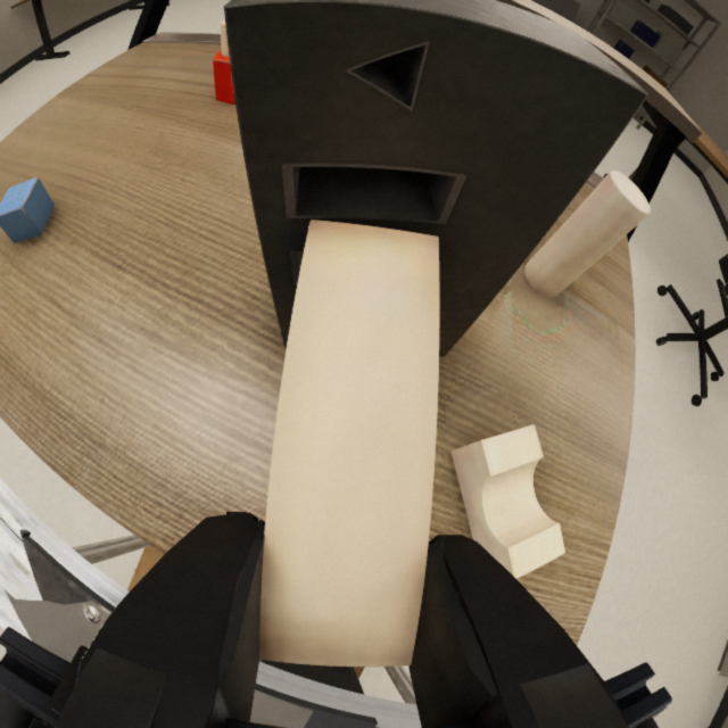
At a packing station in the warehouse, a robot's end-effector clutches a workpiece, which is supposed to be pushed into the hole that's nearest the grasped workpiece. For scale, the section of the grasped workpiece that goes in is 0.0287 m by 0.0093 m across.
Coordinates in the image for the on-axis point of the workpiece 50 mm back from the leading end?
(352, 461)
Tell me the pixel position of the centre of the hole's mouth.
(373, 193)
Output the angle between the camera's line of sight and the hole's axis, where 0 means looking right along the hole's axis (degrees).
43°
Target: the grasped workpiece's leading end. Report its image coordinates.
(374, 228)
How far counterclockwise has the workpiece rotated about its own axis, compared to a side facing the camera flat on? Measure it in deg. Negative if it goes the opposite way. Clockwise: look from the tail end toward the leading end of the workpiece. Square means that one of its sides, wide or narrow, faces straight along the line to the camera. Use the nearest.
-5
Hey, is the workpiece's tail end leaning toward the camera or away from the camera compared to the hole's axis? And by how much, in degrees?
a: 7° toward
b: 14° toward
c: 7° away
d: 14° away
c
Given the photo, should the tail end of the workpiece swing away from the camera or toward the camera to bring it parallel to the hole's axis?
toward
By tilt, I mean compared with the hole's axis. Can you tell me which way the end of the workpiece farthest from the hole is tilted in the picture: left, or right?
Left
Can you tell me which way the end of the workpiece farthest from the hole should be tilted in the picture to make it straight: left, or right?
Right
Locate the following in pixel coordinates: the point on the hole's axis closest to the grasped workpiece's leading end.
(374, 209)
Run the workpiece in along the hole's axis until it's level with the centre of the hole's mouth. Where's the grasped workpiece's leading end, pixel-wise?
(373, 212)
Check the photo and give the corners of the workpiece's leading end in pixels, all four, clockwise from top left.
(310, 215), (439, 234), (434, 243), (311, 225)
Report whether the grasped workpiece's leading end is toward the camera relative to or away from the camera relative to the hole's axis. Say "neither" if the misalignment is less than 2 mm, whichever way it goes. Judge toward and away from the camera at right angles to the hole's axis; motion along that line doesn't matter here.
away
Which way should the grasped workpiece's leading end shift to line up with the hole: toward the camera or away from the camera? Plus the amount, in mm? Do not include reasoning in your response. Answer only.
toward, 6.0 mm
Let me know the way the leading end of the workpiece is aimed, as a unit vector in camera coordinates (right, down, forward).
[0.09, -0.97, 0.21]
